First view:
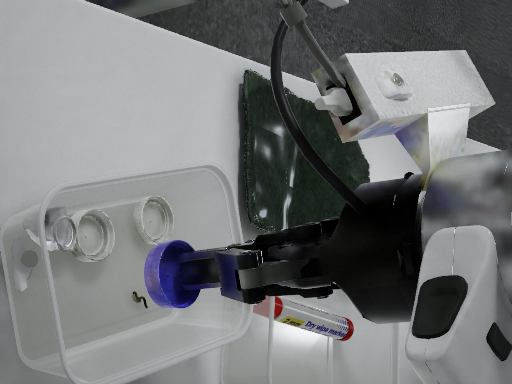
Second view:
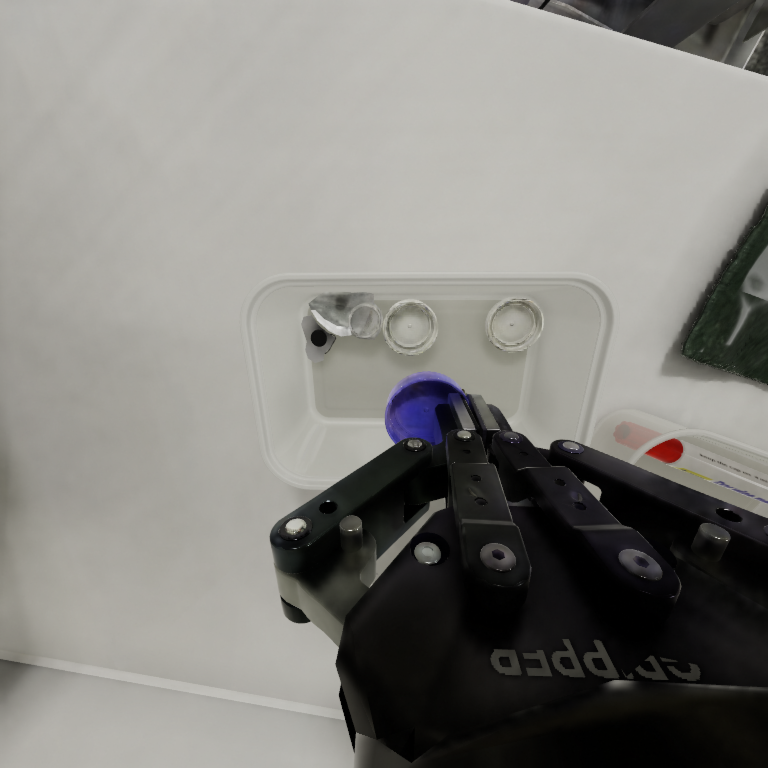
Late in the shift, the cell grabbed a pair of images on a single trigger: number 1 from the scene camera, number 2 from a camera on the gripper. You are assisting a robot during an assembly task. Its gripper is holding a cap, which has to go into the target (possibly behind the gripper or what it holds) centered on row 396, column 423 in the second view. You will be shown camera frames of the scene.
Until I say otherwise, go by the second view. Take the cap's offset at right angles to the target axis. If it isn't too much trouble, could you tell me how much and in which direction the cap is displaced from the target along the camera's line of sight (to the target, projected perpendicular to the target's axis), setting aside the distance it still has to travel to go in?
5 mm away from the camera
